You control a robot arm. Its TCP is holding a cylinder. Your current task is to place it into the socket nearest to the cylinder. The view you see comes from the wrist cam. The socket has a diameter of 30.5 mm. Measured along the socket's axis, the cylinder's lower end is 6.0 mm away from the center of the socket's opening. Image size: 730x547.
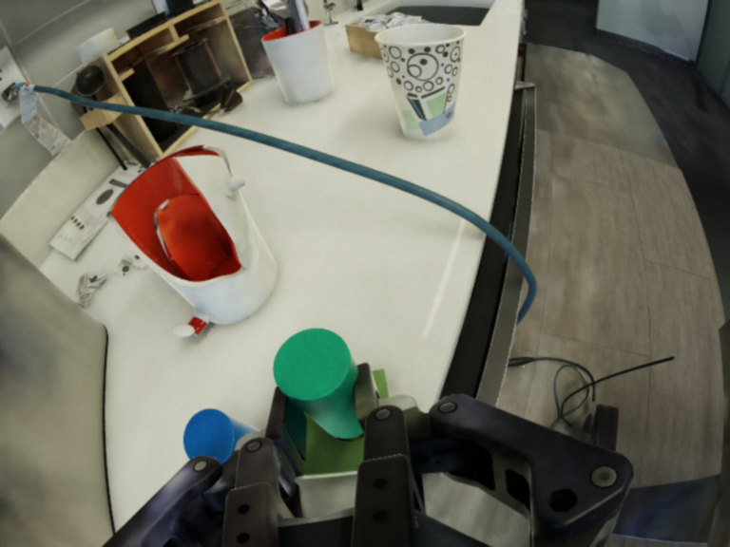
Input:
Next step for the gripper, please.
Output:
Swing the cylinder's back end 4 degrees toward the bottom of the picture, pivoting on its leading end. Then slide it straight in.
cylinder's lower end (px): (347, 411)
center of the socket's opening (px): (349, 413)
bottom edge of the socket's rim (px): (349, 441)
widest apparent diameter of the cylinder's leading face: 57 px
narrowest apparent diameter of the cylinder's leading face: 53 px
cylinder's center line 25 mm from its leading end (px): (334, 395)
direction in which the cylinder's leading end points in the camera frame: [0.18, 0.64, 0.75]
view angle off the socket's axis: 17 degrees
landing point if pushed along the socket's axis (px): (349, 413)
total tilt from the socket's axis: 4 degrees
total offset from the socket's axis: 0.3 mm
